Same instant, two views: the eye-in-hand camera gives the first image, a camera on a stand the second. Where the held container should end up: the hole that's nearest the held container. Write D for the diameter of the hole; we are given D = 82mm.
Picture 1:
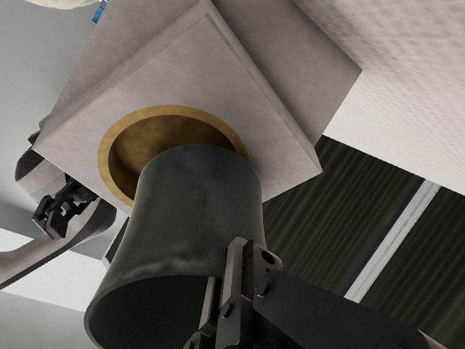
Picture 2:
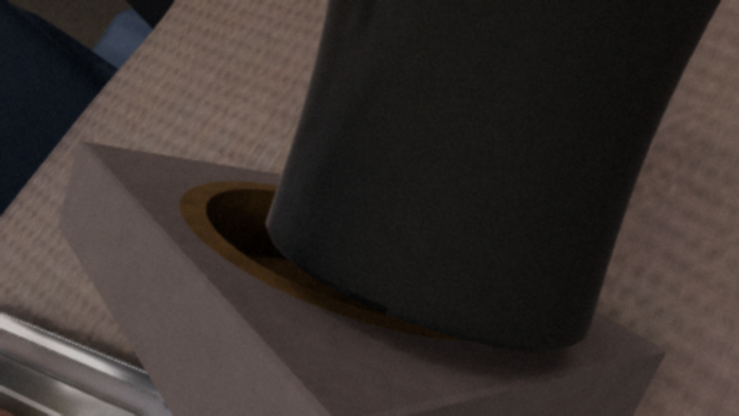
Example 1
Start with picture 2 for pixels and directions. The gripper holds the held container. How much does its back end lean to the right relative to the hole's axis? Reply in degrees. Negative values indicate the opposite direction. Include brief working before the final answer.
Leading end at (422, 272)
50 mm back along its center line: (489, 76)
If it were straight, that would be at (499, 79)
The difference has a component of 10.1 px to the left
At about 4.31 px/mm, that's 10.1 / 4.31 = 2.3 mm
Its back end leans asin(2.3 / 50) = 3° that way, so its leading end points to the right
=> -3

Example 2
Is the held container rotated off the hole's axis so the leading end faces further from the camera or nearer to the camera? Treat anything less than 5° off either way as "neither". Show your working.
If it were straight, the held container would be seen about 73° from end-on
It's seen about 75° from end-on
Its back end leans 75 - 73 = 2° further from the camera, so its leading end points nearer to the camera
=> neither

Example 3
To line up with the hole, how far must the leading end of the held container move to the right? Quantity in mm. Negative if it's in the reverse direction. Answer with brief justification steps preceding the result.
Leading end at (422, 272), hole at (354, 246)
Gap along the axis ≈ 4.0 mm
Pushed straight in, it lands at (416, 286)
Its miss has a component of 72.5 px to the right
Scale that way ≈ 3.79 px/mm
Offset = 72.5 / 3.79 = 19.1 mm
=> -19.1

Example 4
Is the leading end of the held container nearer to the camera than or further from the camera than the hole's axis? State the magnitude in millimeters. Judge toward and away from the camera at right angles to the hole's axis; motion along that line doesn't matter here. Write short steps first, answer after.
Picture 2: leading end at (422, 272), hole at (354, 246)
Picture 1: leading end at (200, 192), hole at (174, 169)
Let g be the gap along the axis, d the offset away from picture 2's camera, and s the offset to the right in picture 2
s ≈ 19.1 mm
In picture 2 it looks -0.2 mm out along the axis: 0.96 g + 0.29 d - 0.02 s = -0.2
In picture 1 it looks 13.7 mm out along the axis: 0.66 g - 0.75 d + 0.06 s = 13.7
Solving: g = 4.1 mm, d = -13.1 mm
=> Nearer, 13.1 mm

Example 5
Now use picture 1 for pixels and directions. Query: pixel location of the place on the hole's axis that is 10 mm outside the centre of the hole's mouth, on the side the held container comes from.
(174, 180)

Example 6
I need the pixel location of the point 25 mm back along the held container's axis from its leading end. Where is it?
(198, 220)

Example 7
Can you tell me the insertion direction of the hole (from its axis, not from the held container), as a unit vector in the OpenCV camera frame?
[-0.06, -0.67, 0.74]

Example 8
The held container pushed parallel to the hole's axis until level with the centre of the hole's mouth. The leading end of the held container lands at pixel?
(200, 188)

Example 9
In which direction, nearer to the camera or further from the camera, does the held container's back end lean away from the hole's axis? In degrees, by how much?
Nearer, 2°

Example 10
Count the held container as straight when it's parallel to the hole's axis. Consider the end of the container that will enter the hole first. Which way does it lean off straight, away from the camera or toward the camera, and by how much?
Away from the camera, 2°

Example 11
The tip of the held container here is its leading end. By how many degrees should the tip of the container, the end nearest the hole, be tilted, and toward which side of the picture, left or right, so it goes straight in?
2° to the left

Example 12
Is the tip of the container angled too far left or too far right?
Too far right
